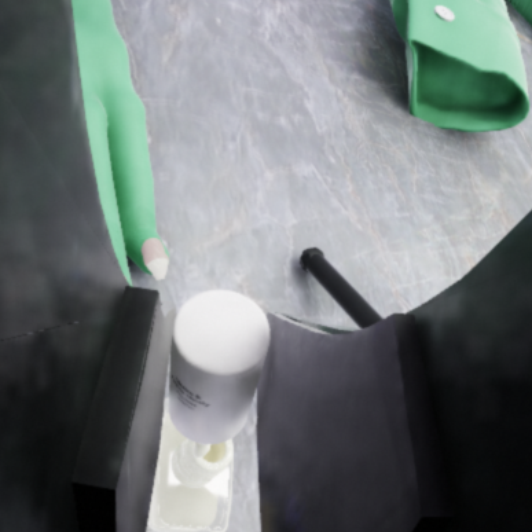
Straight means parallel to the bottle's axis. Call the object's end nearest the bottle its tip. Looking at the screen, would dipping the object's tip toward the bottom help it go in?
No
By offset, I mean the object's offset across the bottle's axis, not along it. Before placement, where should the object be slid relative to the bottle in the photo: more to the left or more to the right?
It should be slid more to the right.
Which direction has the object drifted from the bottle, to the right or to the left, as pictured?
It has drifted to the left.
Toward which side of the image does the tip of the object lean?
Right
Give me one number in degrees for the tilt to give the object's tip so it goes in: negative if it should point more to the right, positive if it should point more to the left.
+16°
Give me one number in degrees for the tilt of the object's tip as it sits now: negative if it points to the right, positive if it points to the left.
-16°
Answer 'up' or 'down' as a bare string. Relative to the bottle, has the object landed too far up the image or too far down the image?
down
